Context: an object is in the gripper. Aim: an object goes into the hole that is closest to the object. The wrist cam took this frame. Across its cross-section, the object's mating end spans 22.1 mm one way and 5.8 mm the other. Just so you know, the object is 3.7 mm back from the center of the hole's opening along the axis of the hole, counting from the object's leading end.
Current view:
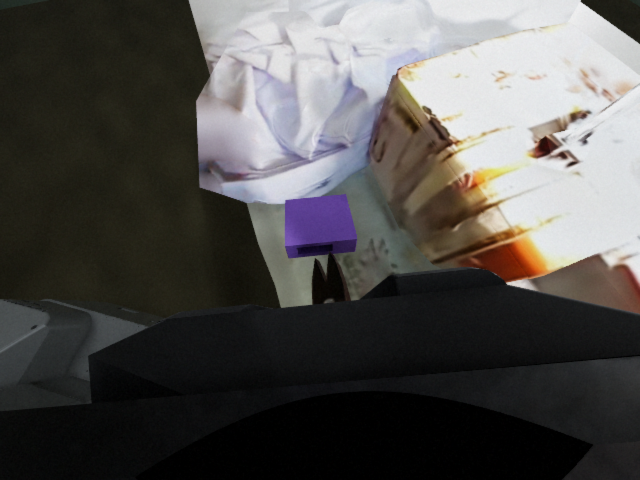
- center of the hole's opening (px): (315, 249)
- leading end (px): (324, 255)
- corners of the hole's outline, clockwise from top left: (296, 247), (332, 244), (332, 250), (297, 254)
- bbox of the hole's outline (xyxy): [296, 244, 332, 254]
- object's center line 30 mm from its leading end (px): (330, 298)
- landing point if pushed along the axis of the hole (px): (323, 251)
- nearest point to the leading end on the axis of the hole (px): (315, 254)
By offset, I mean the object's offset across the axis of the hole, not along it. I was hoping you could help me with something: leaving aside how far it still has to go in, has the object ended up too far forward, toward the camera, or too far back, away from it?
back
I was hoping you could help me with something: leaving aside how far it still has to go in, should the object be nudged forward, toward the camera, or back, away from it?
forward
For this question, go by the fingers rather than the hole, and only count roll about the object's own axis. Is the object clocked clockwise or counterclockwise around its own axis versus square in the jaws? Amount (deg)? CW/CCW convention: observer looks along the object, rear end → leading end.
counterclockwise, 27°
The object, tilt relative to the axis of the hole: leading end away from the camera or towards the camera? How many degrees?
0°
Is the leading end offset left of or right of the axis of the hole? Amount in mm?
right, 6 mm
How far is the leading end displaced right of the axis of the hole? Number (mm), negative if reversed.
6
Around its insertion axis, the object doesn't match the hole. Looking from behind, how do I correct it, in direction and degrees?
Clockwise by 30°
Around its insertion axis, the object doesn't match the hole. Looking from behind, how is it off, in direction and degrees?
Counter-clockwise by 30°
